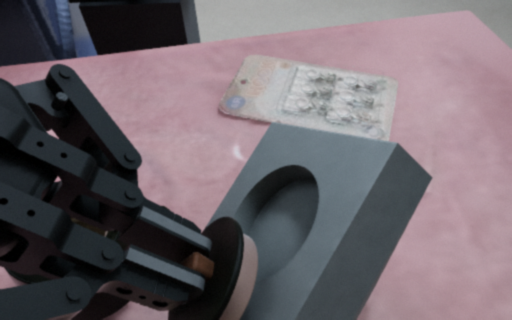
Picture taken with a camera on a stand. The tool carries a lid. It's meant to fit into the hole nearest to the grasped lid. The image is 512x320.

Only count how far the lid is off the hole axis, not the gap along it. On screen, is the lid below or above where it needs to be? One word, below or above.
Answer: below
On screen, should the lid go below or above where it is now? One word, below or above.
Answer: above
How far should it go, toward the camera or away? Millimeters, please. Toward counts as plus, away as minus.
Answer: -5.5 mm
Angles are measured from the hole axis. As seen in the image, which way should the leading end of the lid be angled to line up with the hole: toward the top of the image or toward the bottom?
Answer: bottom
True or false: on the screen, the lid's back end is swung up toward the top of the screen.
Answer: False
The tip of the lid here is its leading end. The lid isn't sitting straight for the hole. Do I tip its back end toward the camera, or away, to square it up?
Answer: Toward
